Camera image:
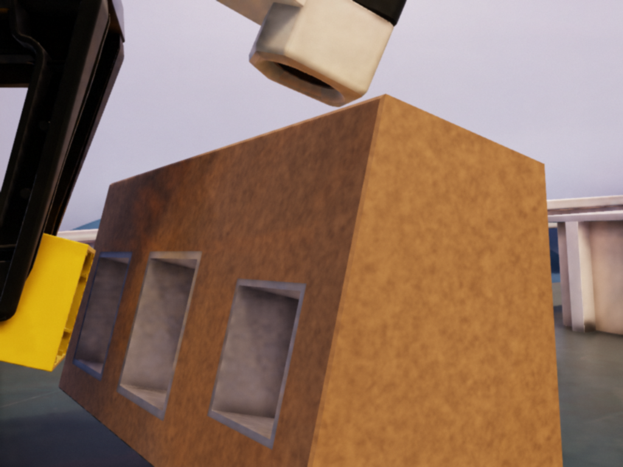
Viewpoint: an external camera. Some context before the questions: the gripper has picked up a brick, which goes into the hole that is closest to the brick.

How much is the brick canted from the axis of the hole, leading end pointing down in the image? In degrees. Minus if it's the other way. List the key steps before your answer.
Leading end at (76, 305)
10 mm back along its center line: (37, 296)
If it were straight, that would be at (37, 298)
The difference has a component of 1.7 px up in the image
At about 3.91 px/mm, that's 1.7 / 3.91 = 0.4 mm
Its back end leans asin(0.4 / 10) = 2° that way, so its leading end points down in the image
So: 2
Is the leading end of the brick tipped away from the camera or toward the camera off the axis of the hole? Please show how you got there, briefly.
If it were straight, the brick would be seen about 77° from end-on
It's seen about 94° from end-on
Its back end leans 94 - 77 = 17° away from the camera, so its leading end points toward the camera
So: Toward
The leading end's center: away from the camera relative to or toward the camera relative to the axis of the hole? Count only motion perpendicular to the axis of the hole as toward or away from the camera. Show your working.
Leading end at (76, 305), hole at (155, 326)
Gap along the axis ≈ 19.1 mm
Pushed straight in, it lands at (144, 319)
Its miss has a component of 12.5 px away from the camera
Scale that way ≈ 1.19 px/mm
Offset = 12.5 / 1.19 = 10.5 mm
So: Away
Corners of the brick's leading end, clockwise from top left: (89, 244), (96, 250), (64, 358), (51, 372)
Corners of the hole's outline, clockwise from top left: (150, 258), (197, 259), (162, 411), (119, 385)
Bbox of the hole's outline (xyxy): [119, 258, 197, 411]
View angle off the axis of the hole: 71°
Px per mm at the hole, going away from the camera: 1.3
